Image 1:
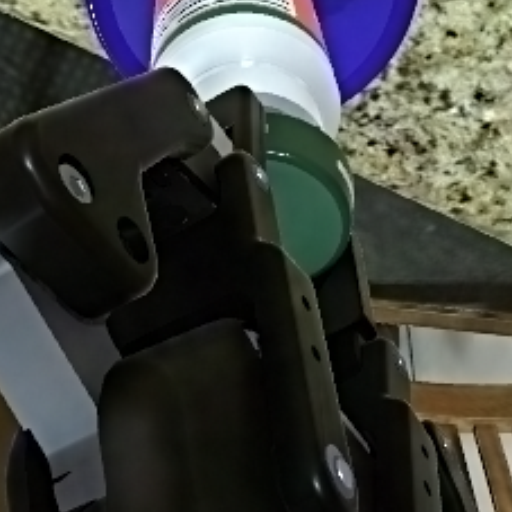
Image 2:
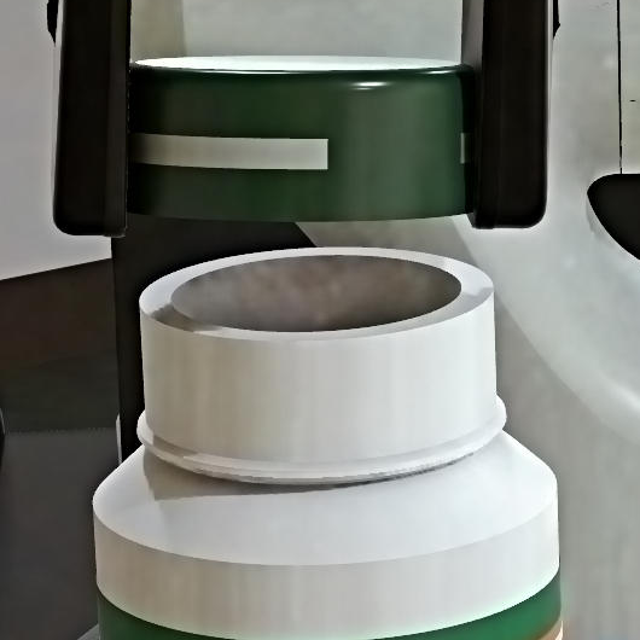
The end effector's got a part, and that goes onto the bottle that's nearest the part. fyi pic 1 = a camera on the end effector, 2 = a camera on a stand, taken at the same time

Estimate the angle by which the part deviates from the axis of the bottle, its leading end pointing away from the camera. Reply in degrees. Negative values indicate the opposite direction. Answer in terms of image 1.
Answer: -1.2
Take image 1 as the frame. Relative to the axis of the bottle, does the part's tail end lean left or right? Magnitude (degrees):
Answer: left, 10.1°
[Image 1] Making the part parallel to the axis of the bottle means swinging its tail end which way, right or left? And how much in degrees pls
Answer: right, 10.1°
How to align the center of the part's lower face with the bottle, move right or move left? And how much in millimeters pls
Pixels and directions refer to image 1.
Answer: left, 3.8 mm
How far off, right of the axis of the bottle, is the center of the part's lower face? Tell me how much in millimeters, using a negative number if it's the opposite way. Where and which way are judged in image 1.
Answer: 3.8
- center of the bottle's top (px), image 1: (249, 161)
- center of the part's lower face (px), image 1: (269, 184)
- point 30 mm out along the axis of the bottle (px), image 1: (258, 237)
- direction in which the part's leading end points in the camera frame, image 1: [0.09, -0.54, 0.84]
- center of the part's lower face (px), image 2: (296, 207)
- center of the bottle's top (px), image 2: (315, 292)
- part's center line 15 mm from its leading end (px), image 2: (297, 64)
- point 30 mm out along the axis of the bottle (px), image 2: (304, 15)
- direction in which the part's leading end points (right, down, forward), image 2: [0.00, 0.99, 0.13]
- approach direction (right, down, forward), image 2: [0.05, 0.95, 0.29]
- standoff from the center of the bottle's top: 10.3 mm
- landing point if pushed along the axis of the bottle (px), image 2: (300, 301)
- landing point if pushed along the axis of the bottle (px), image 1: (266, 160)
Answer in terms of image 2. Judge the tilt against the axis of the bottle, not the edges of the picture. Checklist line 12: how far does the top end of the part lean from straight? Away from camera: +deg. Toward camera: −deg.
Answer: 9.8°
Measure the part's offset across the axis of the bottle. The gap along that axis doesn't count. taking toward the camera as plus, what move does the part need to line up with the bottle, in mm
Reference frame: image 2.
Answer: -3.5 mm
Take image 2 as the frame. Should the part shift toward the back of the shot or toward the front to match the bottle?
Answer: Toward the back
